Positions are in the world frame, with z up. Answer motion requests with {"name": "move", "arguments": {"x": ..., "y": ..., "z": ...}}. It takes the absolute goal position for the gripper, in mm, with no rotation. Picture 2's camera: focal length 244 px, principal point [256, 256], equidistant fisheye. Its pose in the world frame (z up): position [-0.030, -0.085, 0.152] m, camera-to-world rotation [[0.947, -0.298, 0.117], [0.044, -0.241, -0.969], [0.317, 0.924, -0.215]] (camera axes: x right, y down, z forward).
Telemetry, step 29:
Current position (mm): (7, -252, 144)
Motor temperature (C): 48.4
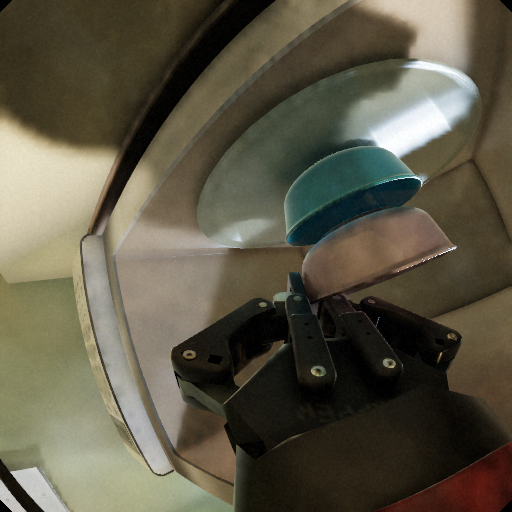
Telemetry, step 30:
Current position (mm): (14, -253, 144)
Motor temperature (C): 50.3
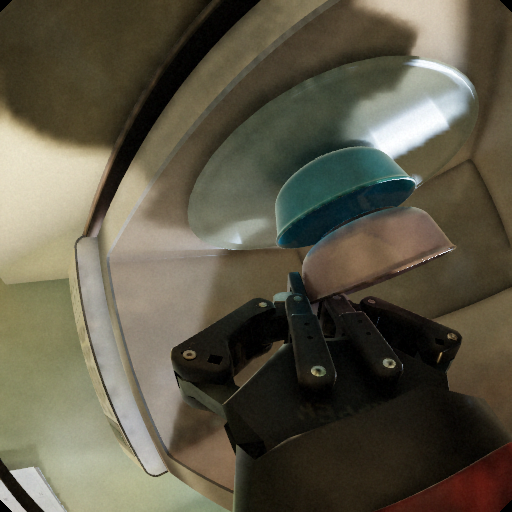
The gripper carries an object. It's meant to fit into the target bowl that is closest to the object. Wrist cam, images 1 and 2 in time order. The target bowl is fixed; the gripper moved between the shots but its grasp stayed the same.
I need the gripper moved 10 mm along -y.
{"name": "move", "arguments": {"x": 14, "y": -263, "z": 144}}

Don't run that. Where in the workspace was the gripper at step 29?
(7, -252, 144)

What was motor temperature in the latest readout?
50.3 C
